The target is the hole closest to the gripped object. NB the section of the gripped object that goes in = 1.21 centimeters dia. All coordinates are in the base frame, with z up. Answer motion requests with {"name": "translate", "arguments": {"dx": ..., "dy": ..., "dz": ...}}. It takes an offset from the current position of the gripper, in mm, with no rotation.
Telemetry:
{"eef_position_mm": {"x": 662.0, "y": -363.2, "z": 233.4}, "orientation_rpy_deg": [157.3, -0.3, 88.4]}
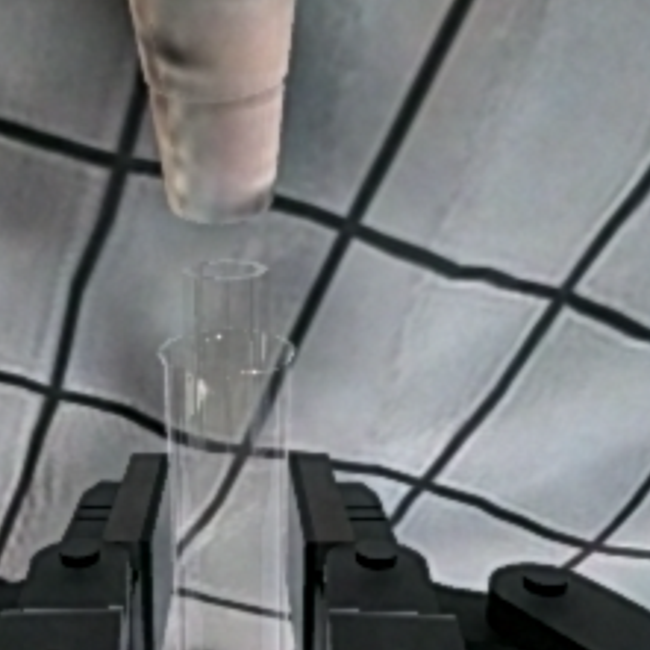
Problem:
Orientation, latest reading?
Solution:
[157.3, -0.3, 88.4]
